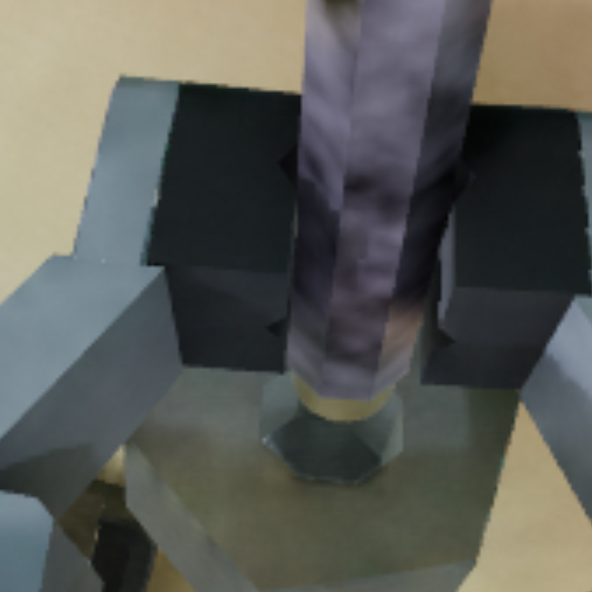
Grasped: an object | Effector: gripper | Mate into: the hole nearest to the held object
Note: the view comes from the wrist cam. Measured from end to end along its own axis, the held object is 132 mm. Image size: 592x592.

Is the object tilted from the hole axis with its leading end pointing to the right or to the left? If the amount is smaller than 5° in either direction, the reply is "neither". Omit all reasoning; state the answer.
neither
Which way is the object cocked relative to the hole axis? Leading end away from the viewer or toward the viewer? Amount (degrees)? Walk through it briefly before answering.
Leading end at [343, 380]
30 mm back along its center line: [372, 187]
If it were straight, that would be at [400, 169]
The difference has a component of 22.7 px toward the viewer
At about 9.34 px/mm, that's 22.7 / 9.34 = 2.4 mm
Its back end leans asin(2.4 / 30) = 5° that way, so its leading end points away from the viewer
=> 5° away
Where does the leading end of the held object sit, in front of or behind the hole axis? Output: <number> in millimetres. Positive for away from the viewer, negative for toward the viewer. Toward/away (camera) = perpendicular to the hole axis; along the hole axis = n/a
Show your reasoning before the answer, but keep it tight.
Leading end at [343, 380], hole at [332, 418]
Gap along the axis ≈ 8.7 mm
Pushed straight in, it lands at [330, 423]
Its miss has a component of 5.6 px toward the viewer
Scale that way ≈ 8.05 px/mm
Offset = 5.6 / 8.05 = 0.7 mm
=> -0.7
